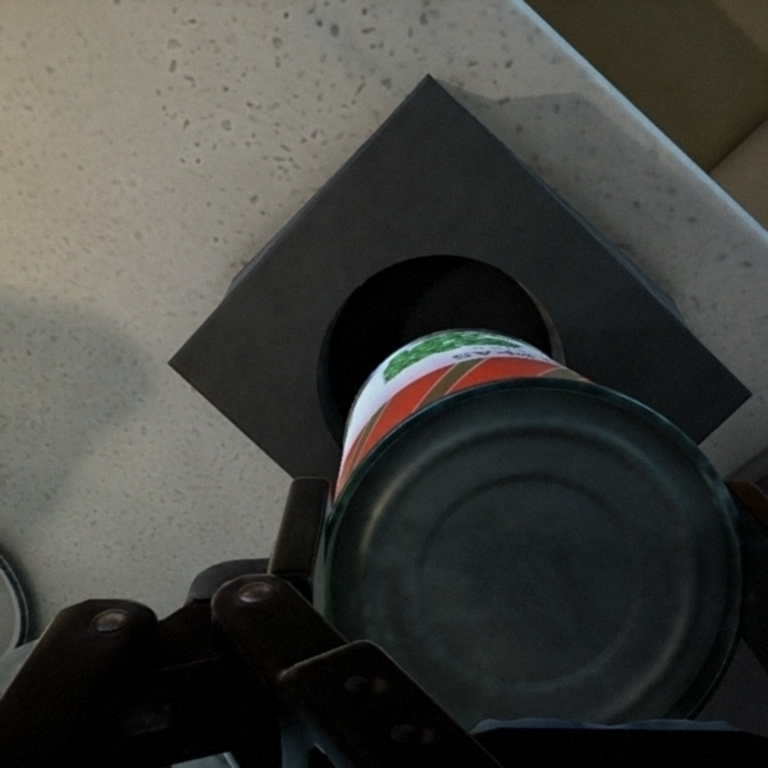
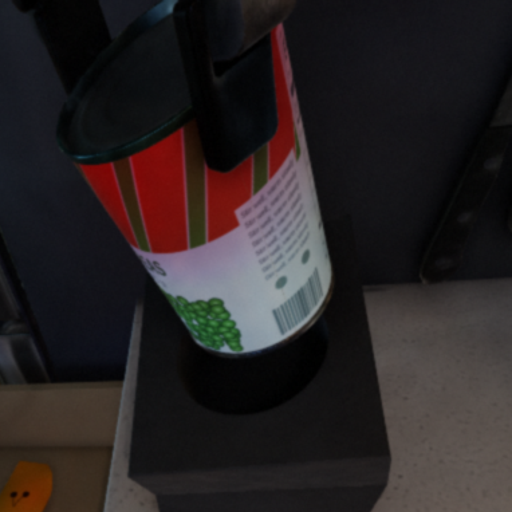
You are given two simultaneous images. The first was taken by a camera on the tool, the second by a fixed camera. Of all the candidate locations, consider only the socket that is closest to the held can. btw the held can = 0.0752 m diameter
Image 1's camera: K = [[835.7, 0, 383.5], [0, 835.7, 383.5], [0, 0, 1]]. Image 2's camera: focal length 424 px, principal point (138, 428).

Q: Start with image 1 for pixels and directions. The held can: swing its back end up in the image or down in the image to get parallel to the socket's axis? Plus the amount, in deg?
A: Down, 2.2 deg
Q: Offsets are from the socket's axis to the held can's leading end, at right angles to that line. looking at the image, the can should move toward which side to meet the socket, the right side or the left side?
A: the left side
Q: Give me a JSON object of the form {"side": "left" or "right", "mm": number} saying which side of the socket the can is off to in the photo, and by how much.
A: {"side": "right", "mm": 7.9}
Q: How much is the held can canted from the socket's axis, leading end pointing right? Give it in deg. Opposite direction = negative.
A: -3.3
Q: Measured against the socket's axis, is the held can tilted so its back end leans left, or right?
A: Right
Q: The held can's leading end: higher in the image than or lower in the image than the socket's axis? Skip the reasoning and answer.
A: Lower
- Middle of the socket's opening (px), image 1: (440, 380)
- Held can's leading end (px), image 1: (466, 450)
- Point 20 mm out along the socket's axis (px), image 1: (441, 392)
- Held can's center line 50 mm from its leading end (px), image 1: (486, 495)
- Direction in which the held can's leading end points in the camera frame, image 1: [0.00, -0.14, 0.99]
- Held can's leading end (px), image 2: (254, 295)
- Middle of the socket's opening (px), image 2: (246, 347)
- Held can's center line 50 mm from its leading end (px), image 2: (221, 219)
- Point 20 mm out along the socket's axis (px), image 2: (237, 325)
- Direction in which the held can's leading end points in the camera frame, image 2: [0.49, 0.40, 0.78]
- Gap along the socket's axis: 17.5 mm
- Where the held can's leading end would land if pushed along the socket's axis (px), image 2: (260, 315)
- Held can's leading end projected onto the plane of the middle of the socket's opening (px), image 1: (463, 436)
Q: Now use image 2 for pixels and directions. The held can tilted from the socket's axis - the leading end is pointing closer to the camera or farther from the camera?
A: Closer
